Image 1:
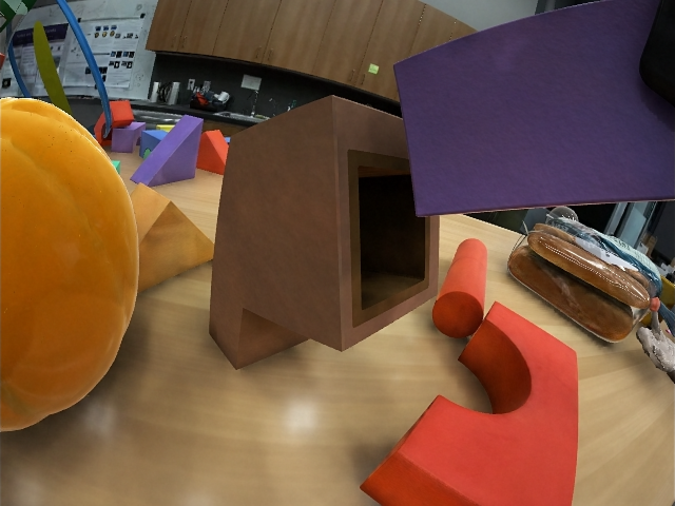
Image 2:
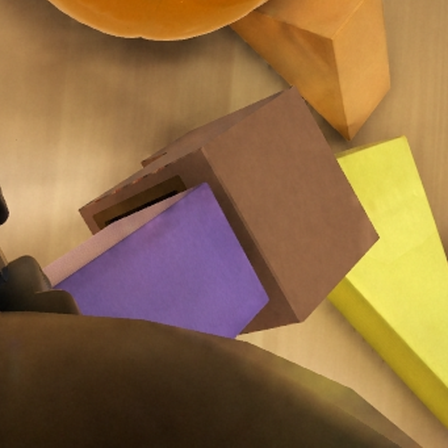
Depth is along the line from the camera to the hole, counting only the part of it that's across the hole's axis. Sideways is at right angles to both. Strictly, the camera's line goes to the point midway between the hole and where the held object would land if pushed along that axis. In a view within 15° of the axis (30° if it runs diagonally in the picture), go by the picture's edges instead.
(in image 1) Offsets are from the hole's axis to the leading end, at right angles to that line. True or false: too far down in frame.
False
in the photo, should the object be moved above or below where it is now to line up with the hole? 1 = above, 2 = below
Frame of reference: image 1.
2
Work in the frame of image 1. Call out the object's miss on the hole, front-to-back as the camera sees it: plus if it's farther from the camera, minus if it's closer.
-0.9 mm
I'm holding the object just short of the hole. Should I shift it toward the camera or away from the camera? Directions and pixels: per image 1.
I should shift it away from the camera.
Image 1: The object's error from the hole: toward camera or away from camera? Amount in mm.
Toward camera, 0.9 mm.
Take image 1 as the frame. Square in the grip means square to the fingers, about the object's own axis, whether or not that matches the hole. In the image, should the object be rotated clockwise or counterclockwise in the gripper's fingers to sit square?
clockwise
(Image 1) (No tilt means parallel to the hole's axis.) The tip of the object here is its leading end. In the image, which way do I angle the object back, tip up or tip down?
Tip up
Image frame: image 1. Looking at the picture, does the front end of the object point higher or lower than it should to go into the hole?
lower
